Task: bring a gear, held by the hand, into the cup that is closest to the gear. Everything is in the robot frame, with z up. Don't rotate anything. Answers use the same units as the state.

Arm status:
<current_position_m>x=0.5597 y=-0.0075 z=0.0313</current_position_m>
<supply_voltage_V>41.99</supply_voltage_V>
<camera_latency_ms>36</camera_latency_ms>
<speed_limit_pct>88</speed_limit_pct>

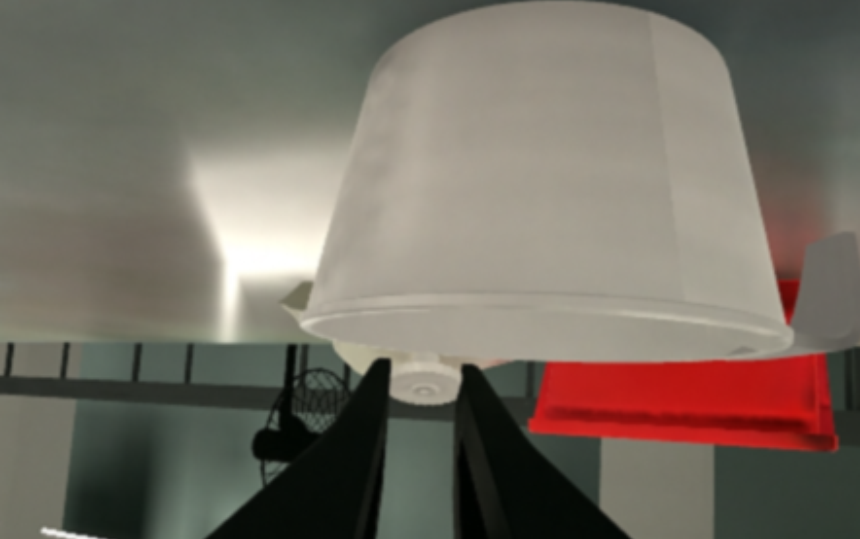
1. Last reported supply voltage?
41.99 V
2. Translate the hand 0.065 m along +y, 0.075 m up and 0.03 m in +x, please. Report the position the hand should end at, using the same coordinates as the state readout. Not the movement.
x=0.5897 y=0.0575 z=0.1063
